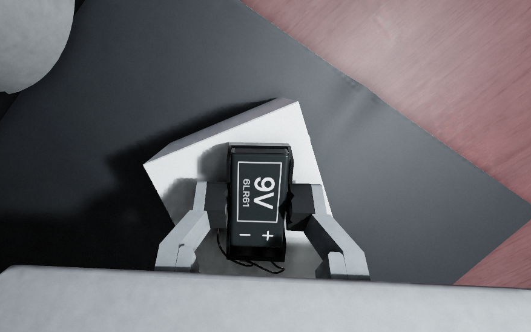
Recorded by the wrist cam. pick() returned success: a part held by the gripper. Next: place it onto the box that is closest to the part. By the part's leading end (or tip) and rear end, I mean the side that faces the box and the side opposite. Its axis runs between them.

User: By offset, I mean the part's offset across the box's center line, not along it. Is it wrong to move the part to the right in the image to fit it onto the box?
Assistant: Yes
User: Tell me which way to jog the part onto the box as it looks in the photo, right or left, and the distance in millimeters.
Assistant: Left, 3.4 millimeters
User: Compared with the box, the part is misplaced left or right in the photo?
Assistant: Right
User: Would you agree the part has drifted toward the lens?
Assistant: Yes
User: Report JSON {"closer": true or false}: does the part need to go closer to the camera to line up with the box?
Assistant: {"closer": false}
